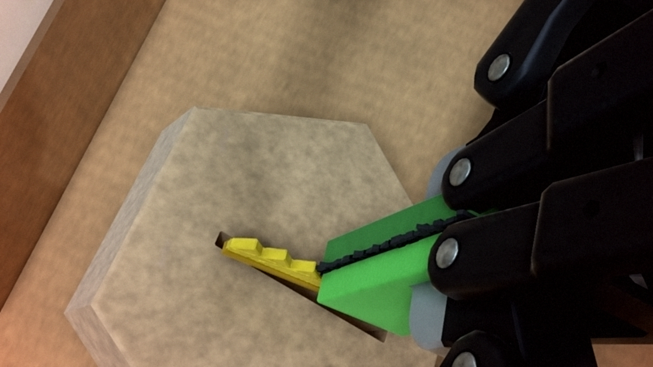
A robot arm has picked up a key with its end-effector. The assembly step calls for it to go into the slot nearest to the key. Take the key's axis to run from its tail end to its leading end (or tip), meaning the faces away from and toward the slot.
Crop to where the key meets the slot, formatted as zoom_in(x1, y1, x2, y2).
zoom_in(110, 17, 460, 367)
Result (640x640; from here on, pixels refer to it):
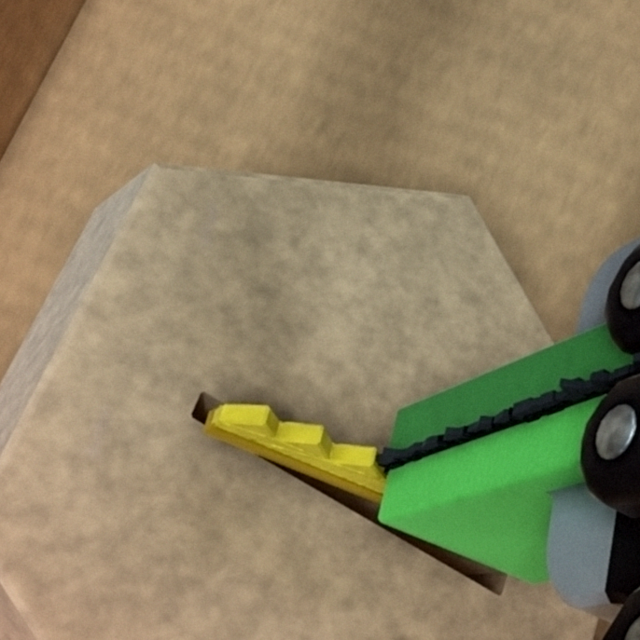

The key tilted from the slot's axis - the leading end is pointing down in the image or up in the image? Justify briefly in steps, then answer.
Leading end at (386, 495)
10 mm back along its center line: (429, 481)
If it were straight, that would be at (434, 485)
The difference has a component of 5.4 px up in the image
At about 8.65 px/mm, that's 5.4 / 8.65 = 0.6 mm
Its tail end leans asin(0.6 / 10) = 3° that way, so its leading end points down in the image
Answer: down

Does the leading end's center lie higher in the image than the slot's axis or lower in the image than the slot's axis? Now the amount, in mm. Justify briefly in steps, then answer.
Leading end at (386, 495), slot at (359, 499)
Gap along the axis ≈ 6.7 mm
Pushed straight in, it lands at (357, 501)
Its miss has a component of 1.4 px down in the image
Scale that way ≈ 7.93 px/mm
Offset = 1.4 / 7.93 = 0.2 mm
Answer: 0.2 mm lower

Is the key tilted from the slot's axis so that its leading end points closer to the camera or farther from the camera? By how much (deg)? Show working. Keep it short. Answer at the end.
If it were straight, the key would be seen about 35° from end-on
It's seen about 32° from end-on
Its tail end leans 35 - 32 = 3° closer to the camera, so its leading end points farther from the camera
Answer: 3° farther

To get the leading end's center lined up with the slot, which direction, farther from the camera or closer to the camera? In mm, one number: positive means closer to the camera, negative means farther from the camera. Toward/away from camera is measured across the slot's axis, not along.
-0.4

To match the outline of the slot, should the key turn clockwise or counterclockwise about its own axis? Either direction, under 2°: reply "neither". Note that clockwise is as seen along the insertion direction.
clockwise

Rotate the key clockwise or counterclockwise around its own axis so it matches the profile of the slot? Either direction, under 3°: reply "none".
clockwise

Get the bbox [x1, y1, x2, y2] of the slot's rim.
[190, 390, 508, 597]

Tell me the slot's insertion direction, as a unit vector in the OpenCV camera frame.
[-0.57, 0.23, 0.79]

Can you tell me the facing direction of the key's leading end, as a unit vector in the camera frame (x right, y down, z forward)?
[-0.51, 0.29, 0.81]

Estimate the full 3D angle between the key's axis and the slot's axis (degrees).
5
